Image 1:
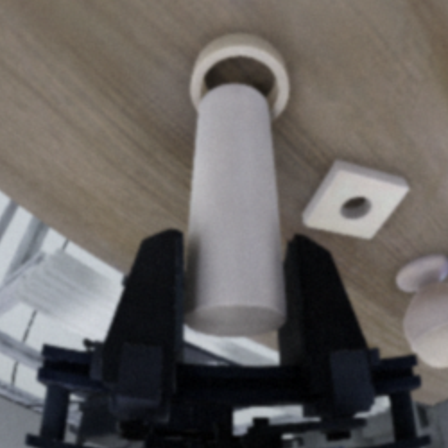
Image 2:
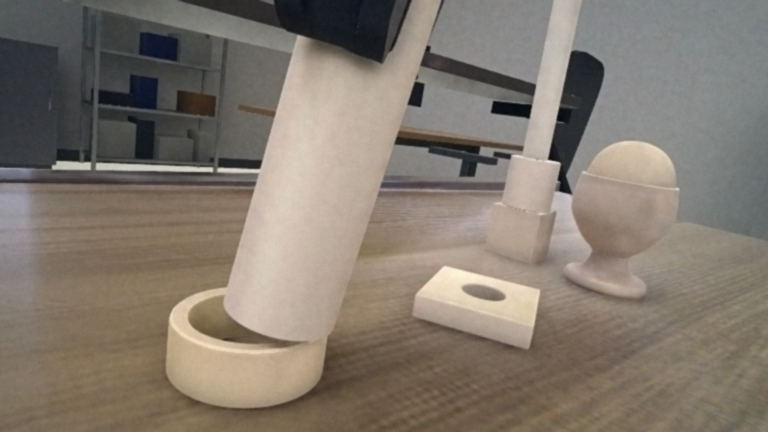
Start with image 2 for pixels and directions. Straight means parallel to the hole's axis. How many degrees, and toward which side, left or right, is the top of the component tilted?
9 degrees, right
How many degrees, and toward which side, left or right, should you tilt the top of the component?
9 degrees, left
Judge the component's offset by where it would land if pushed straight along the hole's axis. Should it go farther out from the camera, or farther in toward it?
Farther out from the camera, 4.1 mm.
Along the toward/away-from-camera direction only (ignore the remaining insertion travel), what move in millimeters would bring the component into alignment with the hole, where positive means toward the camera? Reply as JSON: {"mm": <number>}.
{"mm": -4.1}
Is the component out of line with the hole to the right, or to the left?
right
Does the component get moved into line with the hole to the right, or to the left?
left
